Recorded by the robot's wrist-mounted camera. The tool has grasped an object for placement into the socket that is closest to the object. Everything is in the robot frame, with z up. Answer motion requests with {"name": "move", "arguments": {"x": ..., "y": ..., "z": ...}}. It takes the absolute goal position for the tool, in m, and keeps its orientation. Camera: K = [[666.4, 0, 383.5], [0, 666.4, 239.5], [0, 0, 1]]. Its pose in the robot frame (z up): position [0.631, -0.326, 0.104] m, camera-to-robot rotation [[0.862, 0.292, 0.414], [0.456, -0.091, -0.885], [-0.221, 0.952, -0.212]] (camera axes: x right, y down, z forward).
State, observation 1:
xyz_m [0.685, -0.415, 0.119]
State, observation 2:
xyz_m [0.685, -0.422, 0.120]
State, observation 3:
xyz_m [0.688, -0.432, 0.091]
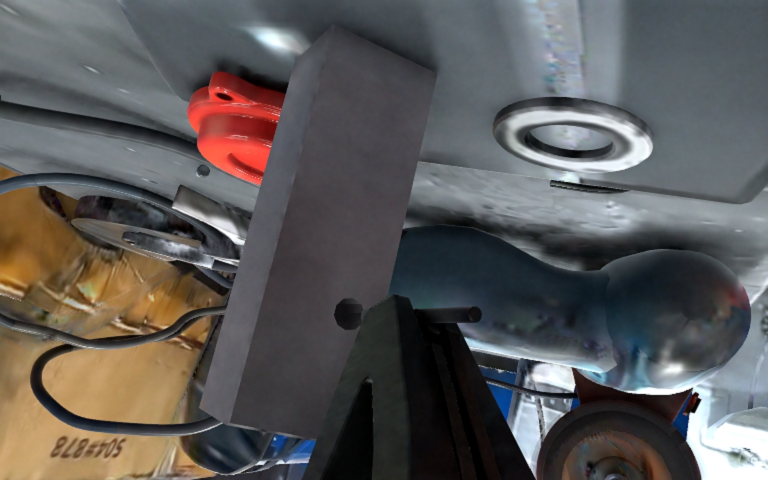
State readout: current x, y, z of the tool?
[0.688, -0.432, 0.091]

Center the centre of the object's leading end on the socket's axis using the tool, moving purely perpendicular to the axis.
{"name": "move", "arguments": {"x": 0.692, "y": -0.432, "z": 0.090}}

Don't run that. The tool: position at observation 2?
[0.685, -0.422, 0.120]

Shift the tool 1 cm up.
{"name": "move", "arguments": {"x": 0.688, "y": -0.432, "z": 0.101}}
